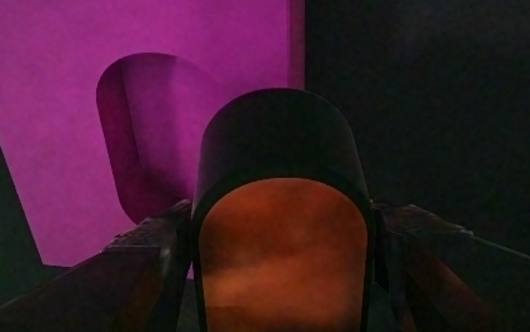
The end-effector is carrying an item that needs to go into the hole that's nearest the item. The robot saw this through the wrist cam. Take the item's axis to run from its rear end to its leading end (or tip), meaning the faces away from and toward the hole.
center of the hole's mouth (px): (171, 159)
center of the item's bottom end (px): (278, 205)
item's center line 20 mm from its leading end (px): (281, 259)
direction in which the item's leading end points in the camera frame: [-0.04, -0.52, 0.85]
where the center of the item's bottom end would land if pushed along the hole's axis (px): (287, 159)
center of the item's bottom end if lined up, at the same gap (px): (152, 203)
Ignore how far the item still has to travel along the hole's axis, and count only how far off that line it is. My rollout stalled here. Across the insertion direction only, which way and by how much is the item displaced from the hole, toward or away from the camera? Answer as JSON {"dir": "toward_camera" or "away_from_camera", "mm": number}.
{"dir": "toward_camera", "mm": 13.2}
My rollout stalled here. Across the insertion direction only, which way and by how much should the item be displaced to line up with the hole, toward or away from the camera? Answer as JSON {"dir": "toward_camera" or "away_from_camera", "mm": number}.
{"dir": "away_from_camera", "mm": 13.2}
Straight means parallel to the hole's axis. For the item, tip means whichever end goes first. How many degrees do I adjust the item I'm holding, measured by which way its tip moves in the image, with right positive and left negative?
8°
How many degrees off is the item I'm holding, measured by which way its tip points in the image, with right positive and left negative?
-8°
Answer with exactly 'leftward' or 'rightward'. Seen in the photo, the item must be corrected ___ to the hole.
leftward
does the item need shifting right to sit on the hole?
no
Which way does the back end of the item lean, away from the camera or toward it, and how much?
Toward the camera, 8 degrees.
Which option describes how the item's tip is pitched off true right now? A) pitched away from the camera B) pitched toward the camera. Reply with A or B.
A
